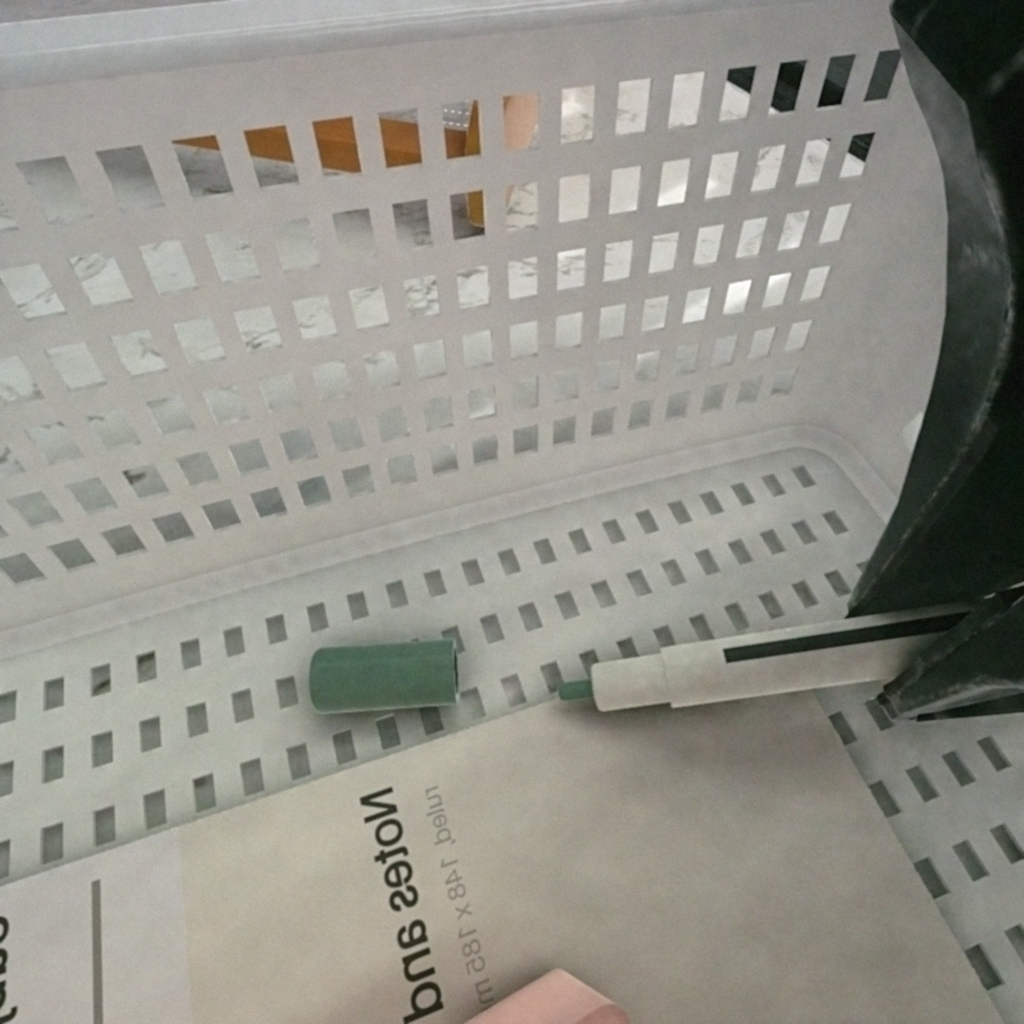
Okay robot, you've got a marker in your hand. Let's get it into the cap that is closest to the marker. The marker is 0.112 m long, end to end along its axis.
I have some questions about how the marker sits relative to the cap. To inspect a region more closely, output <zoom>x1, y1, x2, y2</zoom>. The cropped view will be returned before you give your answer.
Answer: <zoom>380, 540, 730, 890</zoom>
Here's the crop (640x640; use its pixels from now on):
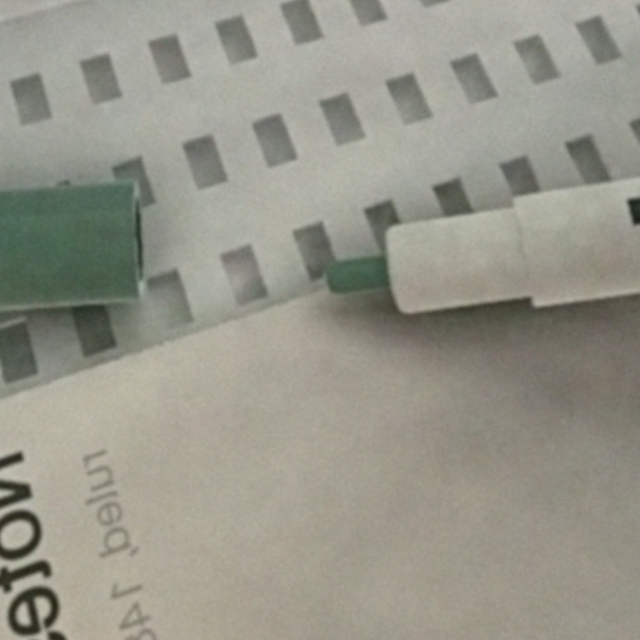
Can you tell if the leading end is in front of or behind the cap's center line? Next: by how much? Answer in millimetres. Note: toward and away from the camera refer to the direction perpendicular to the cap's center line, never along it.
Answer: Can't tell exactly from this view: somewhere between 8.0 mm in front and 5.0 mm behind. I'd look again from closer, or from another side.
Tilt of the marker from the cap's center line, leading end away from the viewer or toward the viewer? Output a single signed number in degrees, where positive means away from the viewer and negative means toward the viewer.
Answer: 14
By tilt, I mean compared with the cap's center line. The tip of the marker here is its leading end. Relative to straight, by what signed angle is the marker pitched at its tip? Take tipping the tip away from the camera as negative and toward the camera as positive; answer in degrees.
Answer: -14°
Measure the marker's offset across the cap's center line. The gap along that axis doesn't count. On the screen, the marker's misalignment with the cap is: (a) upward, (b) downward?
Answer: (b) downward
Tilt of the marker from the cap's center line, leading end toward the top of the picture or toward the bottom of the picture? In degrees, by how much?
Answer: 4° down
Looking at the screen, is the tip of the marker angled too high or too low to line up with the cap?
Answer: Too low
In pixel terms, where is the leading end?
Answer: (324, 279)
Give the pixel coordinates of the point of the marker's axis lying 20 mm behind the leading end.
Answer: (496, 255)
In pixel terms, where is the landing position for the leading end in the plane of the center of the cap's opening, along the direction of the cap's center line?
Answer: (141, 293)
